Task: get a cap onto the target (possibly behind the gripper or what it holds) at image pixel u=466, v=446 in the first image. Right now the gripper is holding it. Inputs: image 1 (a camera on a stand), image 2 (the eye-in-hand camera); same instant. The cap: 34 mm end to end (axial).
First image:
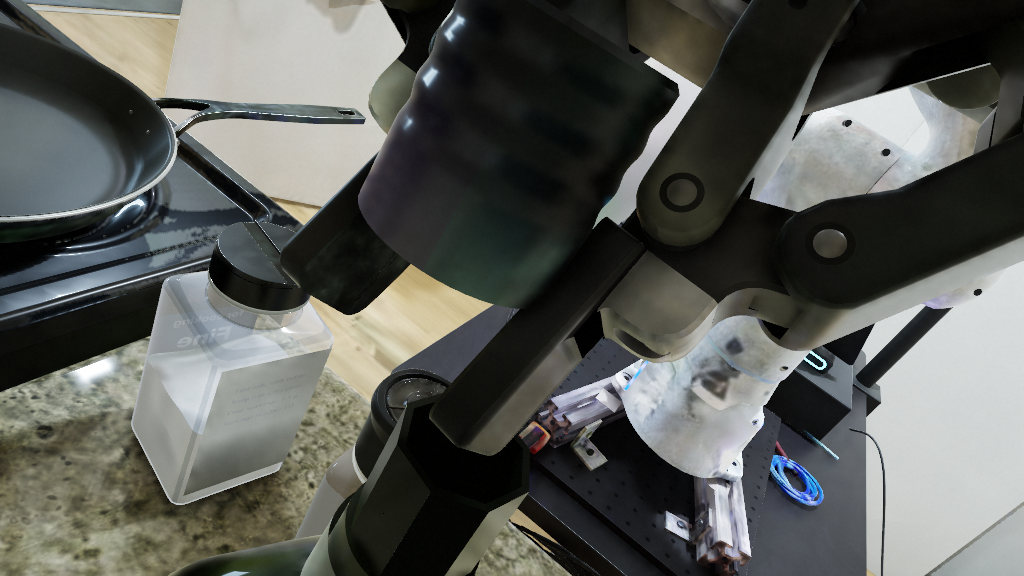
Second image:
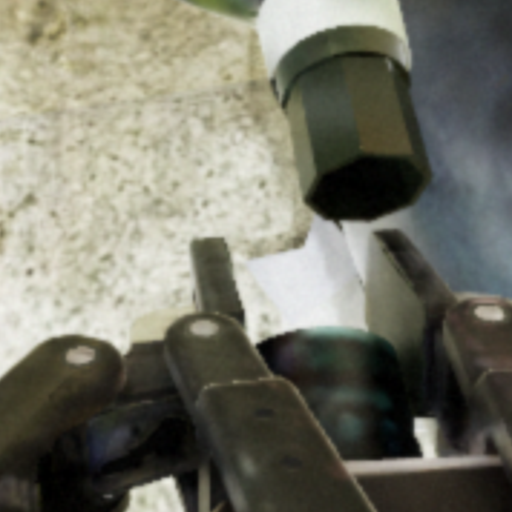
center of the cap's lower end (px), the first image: (457, 242)
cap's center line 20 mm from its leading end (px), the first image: (526, 121)
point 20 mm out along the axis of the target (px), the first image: (516, 365)
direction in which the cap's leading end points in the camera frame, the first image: [-0.49, 0.79, 0.37]
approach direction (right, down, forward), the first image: [-0.43, 0.76, 0.49]
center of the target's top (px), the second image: (366, 189)
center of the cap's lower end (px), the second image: (313, 371)
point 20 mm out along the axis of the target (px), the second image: (386, 276)
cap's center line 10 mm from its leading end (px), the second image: (322, 420)
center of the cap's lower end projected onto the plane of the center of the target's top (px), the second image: (287, 215)
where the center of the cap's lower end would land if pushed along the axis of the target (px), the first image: (378, 402)

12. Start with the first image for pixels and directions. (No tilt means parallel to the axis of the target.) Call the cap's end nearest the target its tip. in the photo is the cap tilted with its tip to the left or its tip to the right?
left

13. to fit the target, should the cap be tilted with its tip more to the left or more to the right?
right

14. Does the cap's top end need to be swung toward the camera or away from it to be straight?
The top end needs to be swung toward the camera.

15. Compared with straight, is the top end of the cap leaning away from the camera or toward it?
Away

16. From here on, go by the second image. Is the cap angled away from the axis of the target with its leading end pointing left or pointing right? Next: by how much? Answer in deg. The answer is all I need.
1° left
